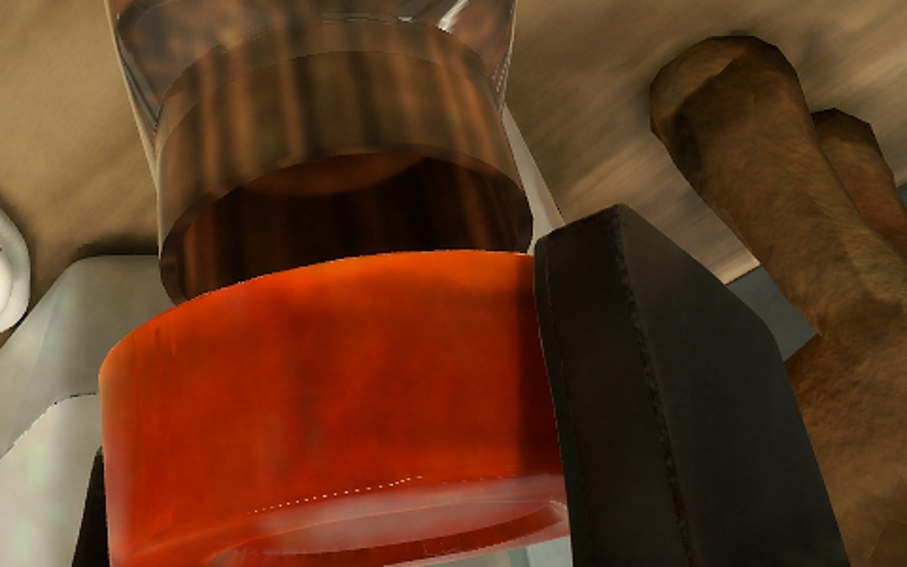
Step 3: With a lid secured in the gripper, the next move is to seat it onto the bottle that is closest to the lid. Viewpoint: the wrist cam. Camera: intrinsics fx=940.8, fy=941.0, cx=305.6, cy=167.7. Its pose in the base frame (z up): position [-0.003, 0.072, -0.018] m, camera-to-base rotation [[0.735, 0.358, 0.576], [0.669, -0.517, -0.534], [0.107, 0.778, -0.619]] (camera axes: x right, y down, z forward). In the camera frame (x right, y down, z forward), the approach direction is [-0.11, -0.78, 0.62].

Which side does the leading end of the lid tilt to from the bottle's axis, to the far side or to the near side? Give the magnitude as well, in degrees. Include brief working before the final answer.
If it were straight, the lid would be seen about 63° from end-on
It's seen about 72° from end-on
Its tail end leans 72 - 63 = 9° to the far side, so its leading end points to the near side
So: Near side, 9°
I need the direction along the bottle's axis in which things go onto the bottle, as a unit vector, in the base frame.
[0.00, 0.00, -1.00]
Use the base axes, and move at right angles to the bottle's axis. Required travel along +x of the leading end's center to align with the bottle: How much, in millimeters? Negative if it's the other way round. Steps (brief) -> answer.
Move right ≈ 0.2 mm, along [0.65, 0.76, 0.00]
Move to the far side ≈ 5.1 mm, along [0.76, -0.65, 0.00]
x: 0.2 × 0.65 + 5.1 × 0.76 = 4.0 mm
So: 4.0
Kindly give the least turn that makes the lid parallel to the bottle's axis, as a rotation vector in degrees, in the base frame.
[-6, -7, 0]
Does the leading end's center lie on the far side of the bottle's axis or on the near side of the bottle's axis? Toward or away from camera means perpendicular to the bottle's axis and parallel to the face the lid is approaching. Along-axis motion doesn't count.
Near side
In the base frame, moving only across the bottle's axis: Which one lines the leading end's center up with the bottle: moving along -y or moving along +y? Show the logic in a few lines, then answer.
Move right ≈ 0.2 mm, along [0.65, 0.76, 0.00]
Move to the far side ≈ 5.1 mm, along [0.76, -0.65, 0.00]
y: 0.2 × 0.76 + 5.1 × -0.65 = -3.2 mm
So: -y
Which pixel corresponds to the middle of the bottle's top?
(347, 261)
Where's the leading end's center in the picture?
(360, 358)
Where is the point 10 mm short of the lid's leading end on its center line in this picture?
(378, 475)
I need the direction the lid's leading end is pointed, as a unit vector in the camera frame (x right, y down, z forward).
[-0.12, -0.86, 0.49]
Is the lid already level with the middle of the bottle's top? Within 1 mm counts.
No
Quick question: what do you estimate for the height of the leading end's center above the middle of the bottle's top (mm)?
13.2 mm
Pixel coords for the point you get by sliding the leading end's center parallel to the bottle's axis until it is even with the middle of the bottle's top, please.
(340, 233)
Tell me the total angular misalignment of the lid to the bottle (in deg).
9°
